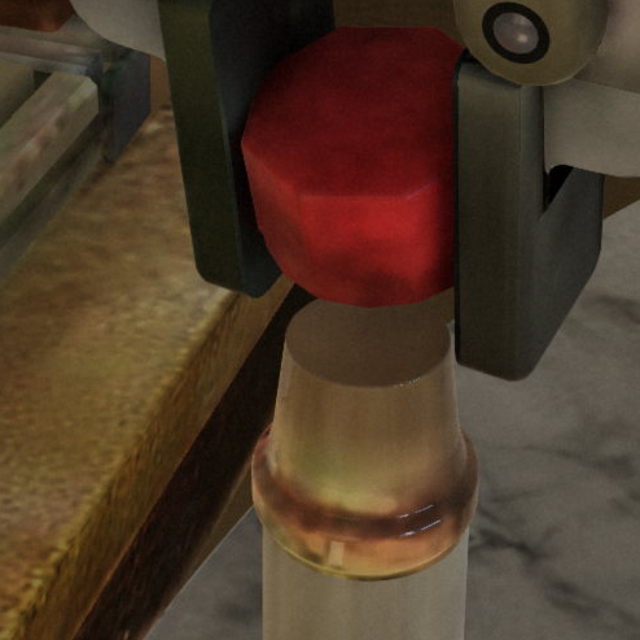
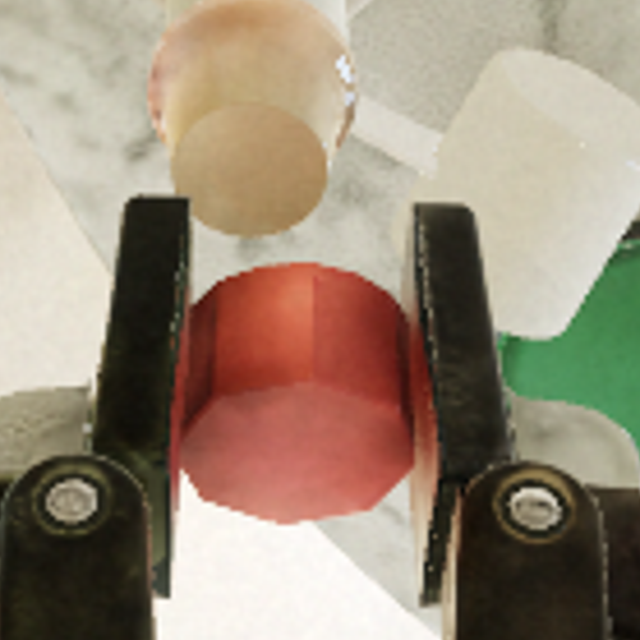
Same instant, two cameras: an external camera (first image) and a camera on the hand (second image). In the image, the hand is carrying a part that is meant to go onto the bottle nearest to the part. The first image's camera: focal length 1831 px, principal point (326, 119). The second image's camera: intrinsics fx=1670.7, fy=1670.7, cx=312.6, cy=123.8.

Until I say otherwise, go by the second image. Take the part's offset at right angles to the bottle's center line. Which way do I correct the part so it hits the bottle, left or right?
left

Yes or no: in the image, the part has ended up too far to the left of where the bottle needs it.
No

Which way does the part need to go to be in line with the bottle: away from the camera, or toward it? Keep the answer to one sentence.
It needs to go toward the camera.

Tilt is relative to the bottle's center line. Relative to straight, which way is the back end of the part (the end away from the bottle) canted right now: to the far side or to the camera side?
Far side
